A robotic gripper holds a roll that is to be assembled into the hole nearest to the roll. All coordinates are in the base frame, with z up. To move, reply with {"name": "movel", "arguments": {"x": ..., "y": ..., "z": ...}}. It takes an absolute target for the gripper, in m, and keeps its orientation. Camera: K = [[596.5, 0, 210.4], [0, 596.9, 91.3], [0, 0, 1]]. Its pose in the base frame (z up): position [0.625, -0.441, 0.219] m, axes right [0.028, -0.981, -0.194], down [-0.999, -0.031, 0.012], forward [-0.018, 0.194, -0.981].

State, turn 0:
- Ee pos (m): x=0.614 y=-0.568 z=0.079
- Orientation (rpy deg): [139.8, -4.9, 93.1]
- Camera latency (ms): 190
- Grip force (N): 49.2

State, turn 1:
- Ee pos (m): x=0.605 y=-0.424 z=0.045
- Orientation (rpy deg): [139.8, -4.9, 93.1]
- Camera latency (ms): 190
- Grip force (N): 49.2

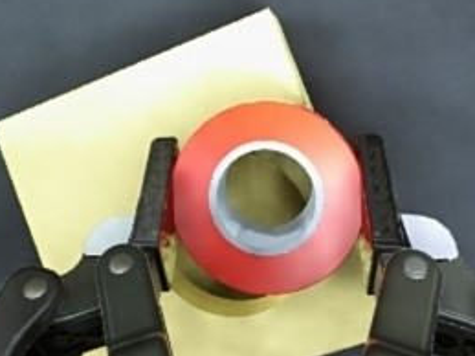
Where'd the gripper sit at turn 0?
x=0.614 y=-0.568 z=0.079

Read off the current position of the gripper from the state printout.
x=0.605 y=-0.424 z=0.045

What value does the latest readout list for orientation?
[139.8, -4.9, 93.1]

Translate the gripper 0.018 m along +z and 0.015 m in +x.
{"name": "movel", "arguments": {"x": 0.620, "y": -0.424, "z": 0.063}}

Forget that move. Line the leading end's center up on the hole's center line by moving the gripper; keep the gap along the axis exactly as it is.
{"name": "movel", "arguments": {"x": 0.588, "y": -0.411, "z": 0.045}}
